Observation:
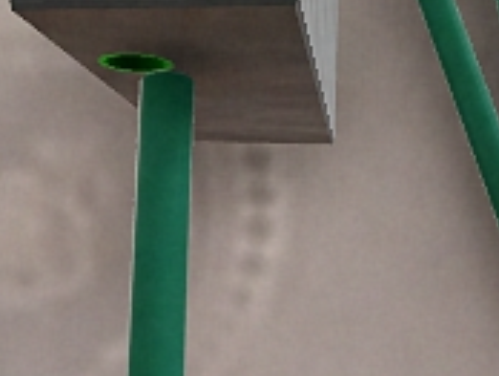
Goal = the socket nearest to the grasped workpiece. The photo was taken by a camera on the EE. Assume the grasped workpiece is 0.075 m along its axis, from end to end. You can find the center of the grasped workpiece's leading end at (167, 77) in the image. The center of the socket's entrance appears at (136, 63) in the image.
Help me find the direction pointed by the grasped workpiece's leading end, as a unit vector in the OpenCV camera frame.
[0.04, -0.97, 0.23]

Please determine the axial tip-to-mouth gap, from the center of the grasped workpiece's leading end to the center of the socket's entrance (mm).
1.9 mm

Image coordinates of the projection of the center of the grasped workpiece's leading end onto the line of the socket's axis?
(134, 82)

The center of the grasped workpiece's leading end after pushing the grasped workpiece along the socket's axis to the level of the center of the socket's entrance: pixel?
(168, 57)

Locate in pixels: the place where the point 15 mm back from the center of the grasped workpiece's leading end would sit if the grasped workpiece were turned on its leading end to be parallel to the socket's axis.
(157, 239)

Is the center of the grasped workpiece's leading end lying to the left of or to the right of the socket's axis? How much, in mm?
Right, 3.1 mm

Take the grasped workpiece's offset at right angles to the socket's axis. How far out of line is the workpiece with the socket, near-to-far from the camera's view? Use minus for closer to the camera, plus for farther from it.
-2.9 mm
